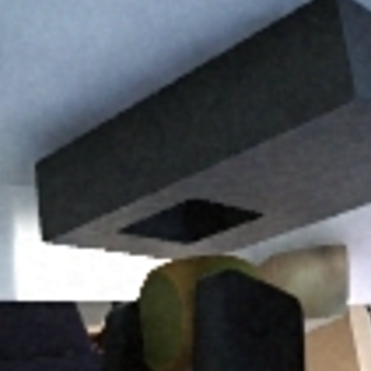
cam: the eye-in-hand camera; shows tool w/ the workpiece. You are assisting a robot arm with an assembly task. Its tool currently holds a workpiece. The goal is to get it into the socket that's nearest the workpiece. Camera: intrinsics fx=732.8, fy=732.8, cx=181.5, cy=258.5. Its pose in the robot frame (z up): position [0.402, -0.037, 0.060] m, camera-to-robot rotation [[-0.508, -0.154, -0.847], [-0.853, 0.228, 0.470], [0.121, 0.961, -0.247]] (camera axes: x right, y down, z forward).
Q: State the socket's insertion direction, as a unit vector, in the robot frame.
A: [0.00, 0.00, -1.00]
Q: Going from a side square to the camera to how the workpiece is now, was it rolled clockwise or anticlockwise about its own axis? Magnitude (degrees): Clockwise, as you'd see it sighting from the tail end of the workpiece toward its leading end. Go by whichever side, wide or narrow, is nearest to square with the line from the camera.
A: 34° clockwise
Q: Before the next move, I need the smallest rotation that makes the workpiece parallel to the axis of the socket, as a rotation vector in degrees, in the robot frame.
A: [0, -1, 0]
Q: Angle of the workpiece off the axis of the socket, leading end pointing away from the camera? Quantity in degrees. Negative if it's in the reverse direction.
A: 1
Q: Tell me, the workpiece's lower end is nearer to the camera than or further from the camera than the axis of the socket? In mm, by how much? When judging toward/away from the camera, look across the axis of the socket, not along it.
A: Unclear from this view: probably between 2.0 mm nearer and 8.0 mm further. I'd look again from closer, or from another side.
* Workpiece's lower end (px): (197, 268)
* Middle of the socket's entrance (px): (190, 223)
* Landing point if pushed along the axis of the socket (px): (191, 222)
